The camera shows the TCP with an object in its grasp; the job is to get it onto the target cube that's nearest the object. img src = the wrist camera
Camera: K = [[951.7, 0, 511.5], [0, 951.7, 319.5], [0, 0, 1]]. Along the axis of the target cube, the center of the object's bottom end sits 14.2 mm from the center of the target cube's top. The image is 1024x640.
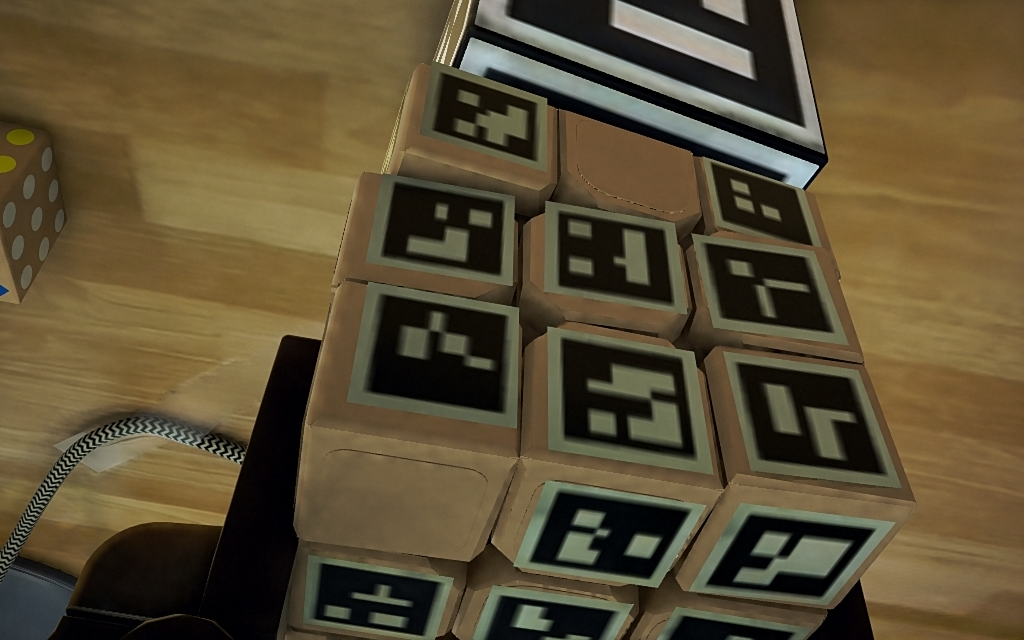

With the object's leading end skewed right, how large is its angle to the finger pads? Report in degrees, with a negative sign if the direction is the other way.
-0.1
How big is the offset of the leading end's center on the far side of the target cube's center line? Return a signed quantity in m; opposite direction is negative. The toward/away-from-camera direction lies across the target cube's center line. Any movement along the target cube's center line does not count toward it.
-0.0038
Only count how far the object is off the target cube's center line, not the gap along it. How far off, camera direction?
3.8 mm too close to the camera.
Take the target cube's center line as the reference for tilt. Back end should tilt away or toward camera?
away
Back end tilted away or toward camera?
toward
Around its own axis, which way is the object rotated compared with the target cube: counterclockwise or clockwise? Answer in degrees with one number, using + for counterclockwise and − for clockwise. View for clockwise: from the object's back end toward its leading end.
1.2
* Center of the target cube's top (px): (578, 231)
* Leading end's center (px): (553, 276)
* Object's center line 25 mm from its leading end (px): (547, 403)
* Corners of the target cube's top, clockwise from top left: (465, 24), (833, 160), (658, 378), (368, 290)
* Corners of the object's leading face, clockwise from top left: (418, 52), (827, 190), (649, 434), (328, 347)
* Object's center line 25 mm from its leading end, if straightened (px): (542, 411)
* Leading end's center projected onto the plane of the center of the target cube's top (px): (558, 212)
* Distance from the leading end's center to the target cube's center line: 0.0051 m
